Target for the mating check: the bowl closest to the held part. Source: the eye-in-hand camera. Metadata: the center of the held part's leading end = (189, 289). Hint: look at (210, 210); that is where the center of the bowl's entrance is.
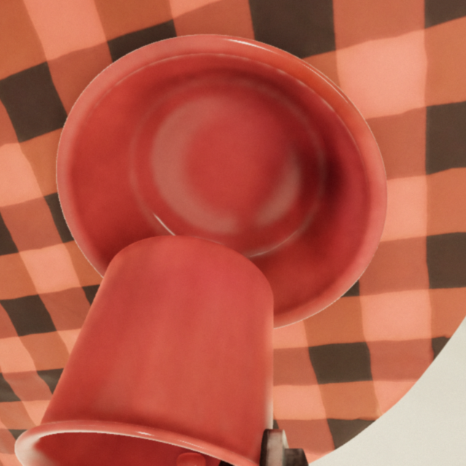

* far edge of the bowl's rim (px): (173, 316)
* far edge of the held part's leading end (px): (173, 329)
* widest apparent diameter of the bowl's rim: 316 px
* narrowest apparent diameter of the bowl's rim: 272 px
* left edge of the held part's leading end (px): (110, 268)
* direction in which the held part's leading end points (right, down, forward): [0.14, -0.64, 0.76]
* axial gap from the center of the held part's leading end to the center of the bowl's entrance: 22 mm
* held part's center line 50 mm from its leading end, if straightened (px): (159, 377)
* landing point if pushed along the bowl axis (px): (198, 261)
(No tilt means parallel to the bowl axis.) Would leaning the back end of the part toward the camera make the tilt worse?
No
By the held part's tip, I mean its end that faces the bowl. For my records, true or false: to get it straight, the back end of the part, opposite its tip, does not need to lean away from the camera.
True
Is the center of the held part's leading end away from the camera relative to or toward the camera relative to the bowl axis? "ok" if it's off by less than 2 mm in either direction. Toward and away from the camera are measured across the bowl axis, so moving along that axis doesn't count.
away
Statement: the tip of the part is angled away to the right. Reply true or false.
false
